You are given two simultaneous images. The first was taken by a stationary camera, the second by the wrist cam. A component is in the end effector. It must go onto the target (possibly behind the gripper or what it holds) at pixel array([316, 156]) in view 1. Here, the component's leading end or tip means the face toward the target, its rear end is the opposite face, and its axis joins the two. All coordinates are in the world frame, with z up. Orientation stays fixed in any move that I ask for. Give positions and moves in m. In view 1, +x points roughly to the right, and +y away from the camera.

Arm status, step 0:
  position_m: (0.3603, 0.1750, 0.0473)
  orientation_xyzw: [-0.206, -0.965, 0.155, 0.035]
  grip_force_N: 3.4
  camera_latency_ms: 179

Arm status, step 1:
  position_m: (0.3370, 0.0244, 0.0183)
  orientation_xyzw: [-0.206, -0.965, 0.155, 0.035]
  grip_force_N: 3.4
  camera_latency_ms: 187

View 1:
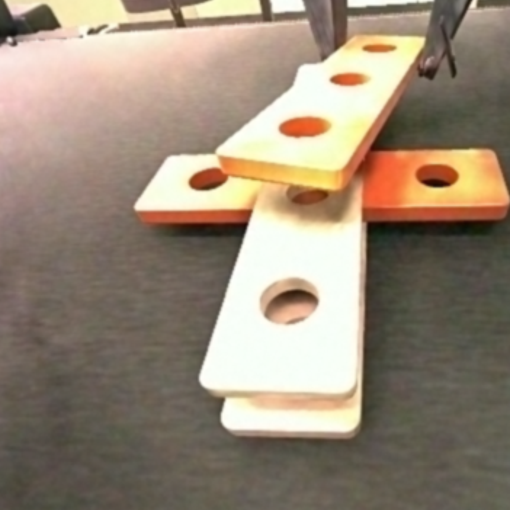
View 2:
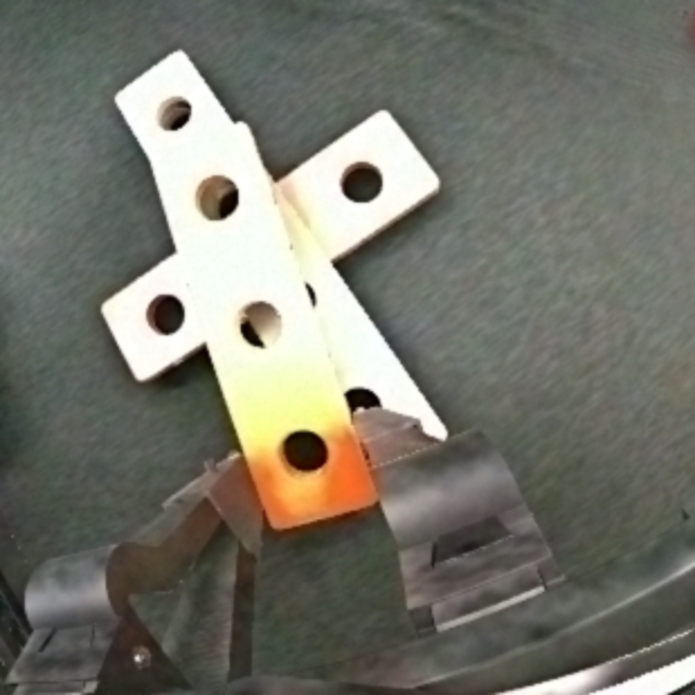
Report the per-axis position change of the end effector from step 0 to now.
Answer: (-0.0233, -0.1506, -0.0290)
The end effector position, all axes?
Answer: (0.3370, 0.0244, 0.0183)
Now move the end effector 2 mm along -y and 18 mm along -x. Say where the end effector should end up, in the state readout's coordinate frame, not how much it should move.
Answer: (0.3190, 0.0224, 0.0183)
